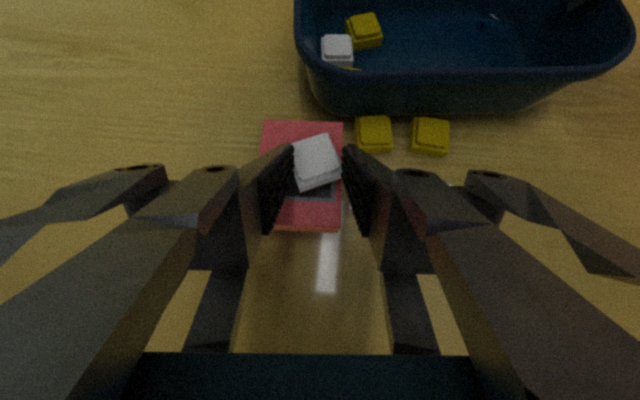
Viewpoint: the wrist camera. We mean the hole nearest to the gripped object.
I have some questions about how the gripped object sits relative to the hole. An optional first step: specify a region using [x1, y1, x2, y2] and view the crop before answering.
[260, 130, 360, 230]
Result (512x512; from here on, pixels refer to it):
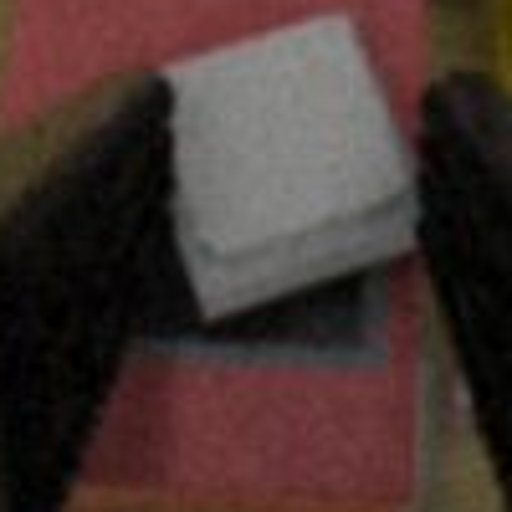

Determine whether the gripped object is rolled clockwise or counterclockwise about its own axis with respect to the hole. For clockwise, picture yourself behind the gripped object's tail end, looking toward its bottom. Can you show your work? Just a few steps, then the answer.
Across its bottom, its midline runs from [167, 218] to [384, 144]
Matched to the hole, that would run from [162, 175] to [392, 186]
So it's rolled about 23° counterclockwise
Final answer: counterclockwise

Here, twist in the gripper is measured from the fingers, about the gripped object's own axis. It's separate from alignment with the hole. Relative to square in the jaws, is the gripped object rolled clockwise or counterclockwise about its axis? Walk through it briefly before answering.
Across its bottom, its midline runs from [167, 218] to [384, 144]
Square in the fingers, that would run from [161, 179] to [392, 183]
So it's rolled about 21° counterclockwise
Final answer: counterclockwise

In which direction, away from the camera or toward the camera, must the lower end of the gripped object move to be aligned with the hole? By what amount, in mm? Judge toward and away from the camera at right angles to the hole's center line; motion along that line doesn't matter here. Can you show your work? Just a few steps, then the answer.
Bottom at [277, 181], hole at [249, 230]
Gap along the axis ≈ 4.6 mm
Pushed straight in, it lands at [278, 195]
Its miss has a component of 31.5 px away from the camera
Scale that way ≈ 6.66 px/mm
Offset = 31.5 / 6.66 = 4.7 mm
Final answer: toward, 4.7 mm

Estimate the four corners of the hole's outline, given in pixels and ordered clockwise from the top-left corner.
[144, 120], [370, 130], [361, 347], [122, 336]

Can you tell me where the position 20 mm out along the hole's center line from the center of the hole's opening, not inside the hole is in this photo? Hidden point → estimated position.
[238, 165]

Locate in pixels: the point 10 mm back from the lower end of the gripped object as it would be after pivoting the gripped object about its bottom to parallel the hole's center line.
[274, 146]
